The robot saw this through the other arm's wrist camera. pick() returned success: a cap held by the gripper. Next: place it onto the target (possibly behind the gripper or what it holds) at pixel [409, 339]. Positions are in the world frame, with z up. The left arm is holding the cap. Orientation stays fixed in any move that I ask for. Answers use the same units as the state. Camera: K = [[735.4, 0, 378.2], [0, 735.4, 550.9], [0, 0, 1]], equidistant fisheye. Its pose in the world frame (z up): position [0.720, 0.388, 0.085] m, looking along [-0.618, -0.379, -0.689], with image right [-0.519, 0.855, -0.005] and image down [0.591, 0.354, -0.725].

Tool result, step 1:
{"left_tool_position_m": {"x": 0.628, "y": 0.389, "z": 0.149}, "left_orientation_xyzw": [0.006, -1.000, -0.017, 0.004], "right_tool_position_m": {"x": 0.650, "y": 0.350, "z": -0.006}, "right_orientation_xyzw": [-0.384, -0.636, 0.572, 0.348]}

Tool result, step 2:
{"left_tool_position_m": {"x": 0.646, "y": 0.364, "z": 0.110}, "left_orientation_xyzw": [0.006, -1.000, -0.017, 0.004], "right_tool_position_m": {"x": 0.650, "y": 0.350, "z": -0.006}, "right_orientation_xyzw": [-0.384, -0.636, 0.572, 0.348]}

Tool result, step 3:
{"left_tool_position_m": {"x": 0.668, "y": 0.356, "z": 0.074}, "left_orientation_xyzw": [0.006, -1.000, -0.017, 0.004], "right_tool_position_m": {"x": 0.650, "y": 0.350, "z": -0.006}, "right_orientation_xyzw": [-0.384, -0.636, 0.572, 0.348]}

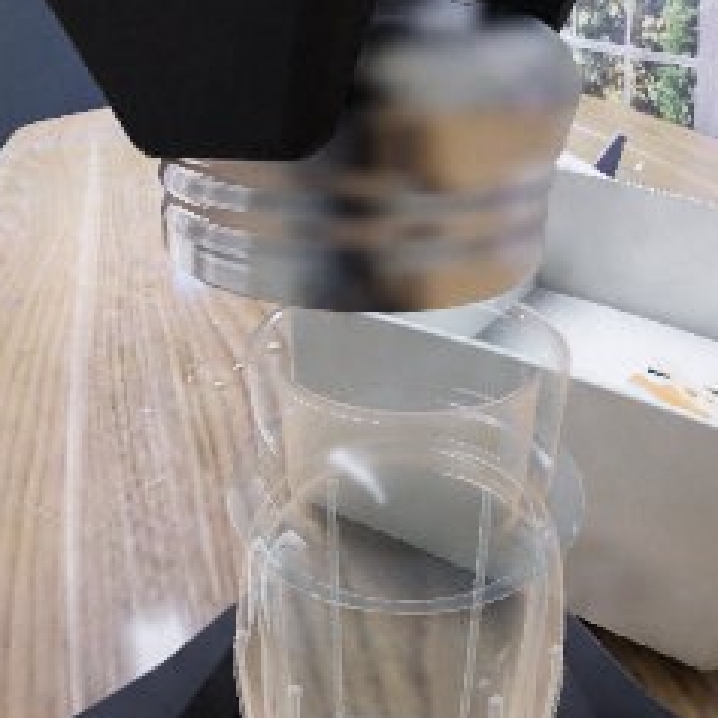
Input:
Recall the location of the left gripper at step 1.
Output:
{"x": 0.628, "y": 0.389, "z": 0.149}

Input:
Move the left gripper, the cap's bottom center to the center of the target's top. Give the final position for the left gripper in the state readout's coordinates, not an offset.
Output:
{"x": 0.667, "y": 0.361, "z": 0.064}
